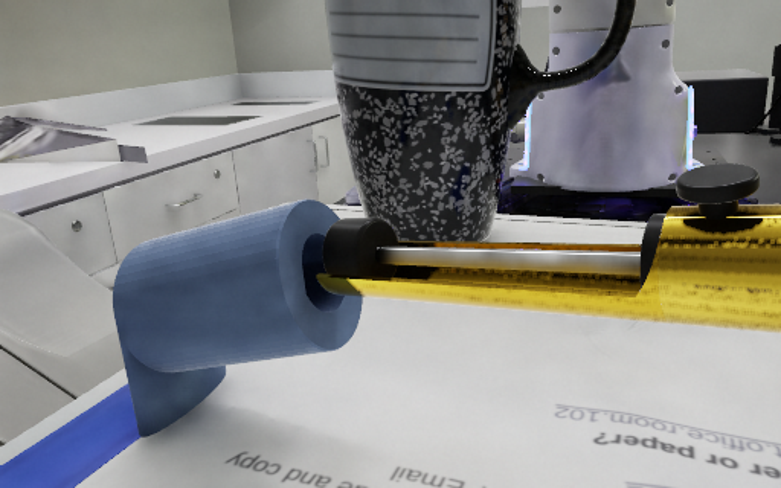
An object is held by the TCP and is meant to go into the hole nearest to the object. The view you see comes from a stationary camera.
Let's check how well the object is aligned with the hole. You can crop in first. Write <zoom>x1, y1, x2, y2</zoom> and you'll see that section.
<zoom>140, 48, 580, 488</zoom>
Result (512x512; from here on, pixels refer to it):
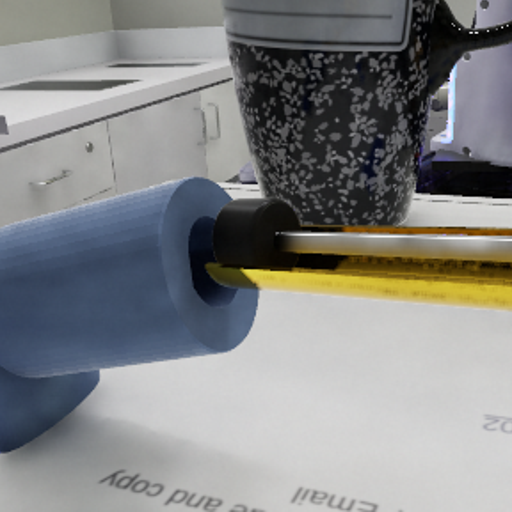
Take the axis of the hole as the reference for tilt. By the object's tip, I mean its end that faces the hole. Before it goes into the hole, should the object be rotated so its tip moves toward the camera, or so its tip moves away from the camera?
It should be rotated so its tip moves toward the camera.
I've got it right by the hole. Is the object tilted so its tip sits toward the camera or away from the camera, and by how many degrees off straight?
Tip away from the camera, 13°
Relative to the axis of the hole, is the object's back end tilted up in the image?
No
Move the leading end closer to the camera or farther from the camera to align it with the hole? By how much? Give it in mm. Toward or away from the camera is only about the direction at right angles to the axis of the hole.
2 mm farther
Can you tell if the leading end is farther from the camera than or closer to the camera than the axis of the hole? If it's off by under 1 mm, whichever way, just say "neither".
Closer
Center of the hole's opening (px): [215, 263]
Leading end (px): [234, 244]
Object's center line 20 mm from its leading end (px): [318, 247]
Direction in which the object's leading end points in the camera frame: [-0.79, -0.01, 0.61]
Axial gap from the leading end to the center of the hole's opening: 6 mm
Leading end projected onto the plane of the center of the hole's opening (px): [207, 249]
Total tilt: 16°
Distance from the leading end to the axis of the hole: 3 mm
